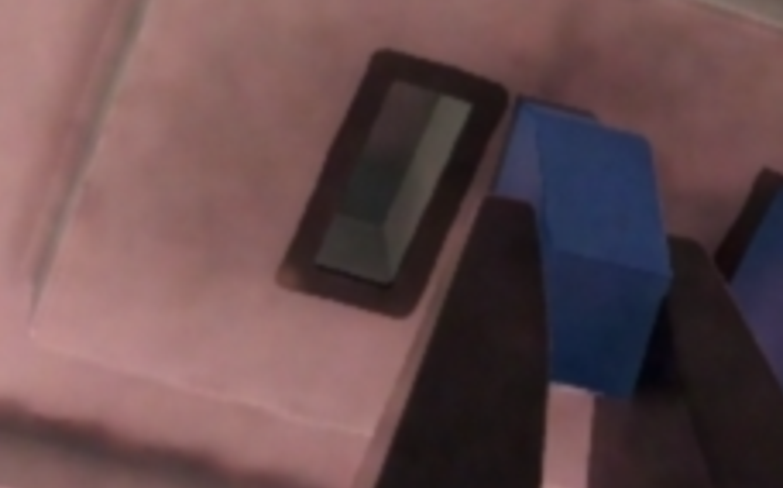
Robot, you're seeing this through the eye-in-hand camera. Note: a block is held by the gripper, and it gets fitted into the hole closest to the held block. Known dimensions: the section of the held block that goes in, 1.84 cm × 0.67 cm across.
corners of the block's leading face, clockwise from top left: (517, 93), (593, 112), (529, 316), (455, 299)
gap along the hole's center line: 4.3 mm
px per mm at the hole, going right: 11.8
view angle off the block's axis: 22°
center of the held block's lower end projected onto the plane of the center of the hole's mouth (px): (517, 180)
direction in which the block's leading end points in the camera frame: [-0.11, -0.24, 0.96]
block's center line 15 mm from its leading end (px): (560, 271)
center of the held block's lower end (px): (523, 206)

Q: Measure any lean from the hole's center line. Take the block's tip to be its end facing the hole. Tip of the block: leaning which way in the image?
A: Left

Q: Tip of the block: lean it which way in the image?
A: Right

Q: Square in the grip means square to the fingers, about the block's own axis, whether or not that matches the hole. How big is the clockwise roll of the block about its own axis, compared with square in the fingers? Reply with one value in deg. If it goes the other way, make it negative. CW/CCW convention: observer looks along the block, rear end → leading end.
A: 1

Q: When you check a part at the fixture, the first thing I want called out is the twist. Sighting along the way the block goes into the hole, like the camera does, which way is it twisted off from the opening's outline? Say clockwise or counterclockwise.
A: counterclockwise

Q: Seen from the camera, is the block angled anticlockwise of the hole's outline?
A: Yes
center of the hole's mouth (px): (392, 187)

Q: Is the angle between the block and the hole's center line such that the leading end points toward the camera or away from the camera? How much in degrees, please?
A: 11° away
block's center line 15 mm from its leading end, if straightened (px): (549, 306)
